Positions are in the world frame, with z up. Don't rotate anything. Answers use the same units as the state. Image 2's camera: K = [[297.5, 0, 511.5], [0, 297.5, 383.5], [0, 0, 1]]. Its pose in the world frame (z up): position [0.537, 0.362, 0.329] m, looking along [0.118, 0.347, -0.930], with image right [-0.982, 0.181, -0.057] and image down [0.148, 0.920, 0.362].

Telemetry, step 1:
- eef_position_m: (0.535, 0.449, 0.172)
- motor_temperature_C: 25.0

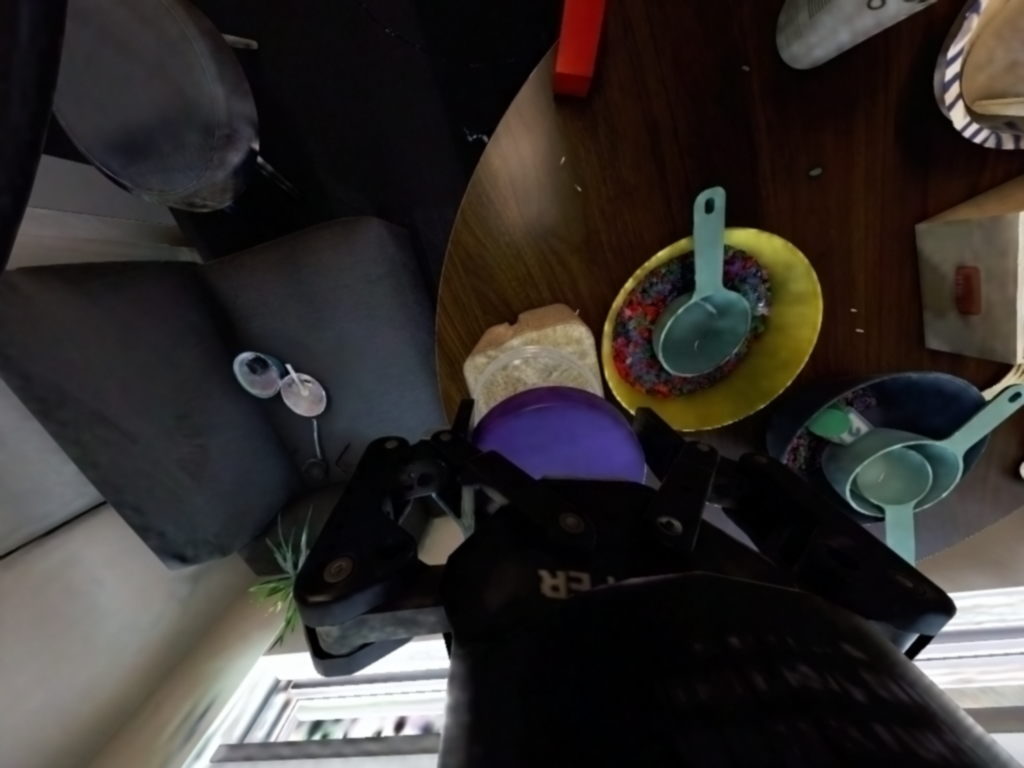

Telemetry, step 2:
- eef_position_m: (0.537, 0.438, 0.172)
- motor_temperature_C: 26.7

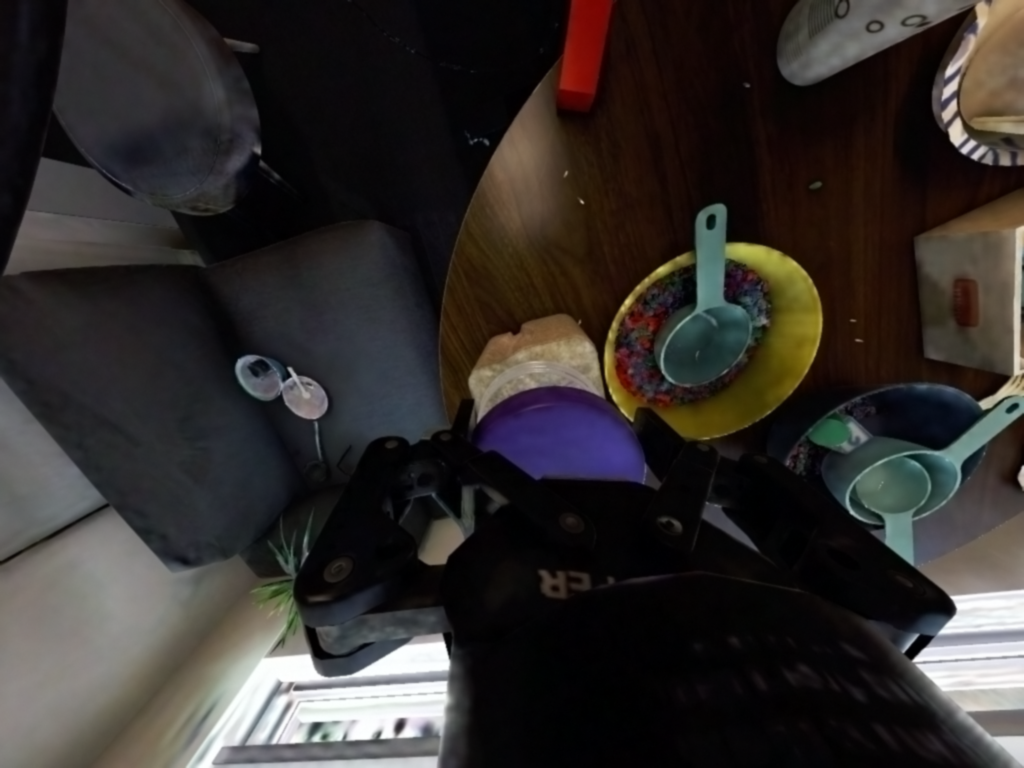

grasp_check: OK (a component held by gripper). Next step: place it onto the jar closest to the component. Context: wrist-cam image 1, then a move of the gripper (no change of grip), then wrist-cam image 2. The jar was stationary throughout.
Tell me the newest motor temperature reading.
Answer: 26.7 C
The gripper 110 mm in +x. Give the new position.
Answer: (0.647, 0.438, 0.172)
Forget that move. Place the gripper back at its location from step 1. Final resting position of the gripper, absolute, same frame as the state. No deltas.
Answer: (0.535, 0.449, 0.172)
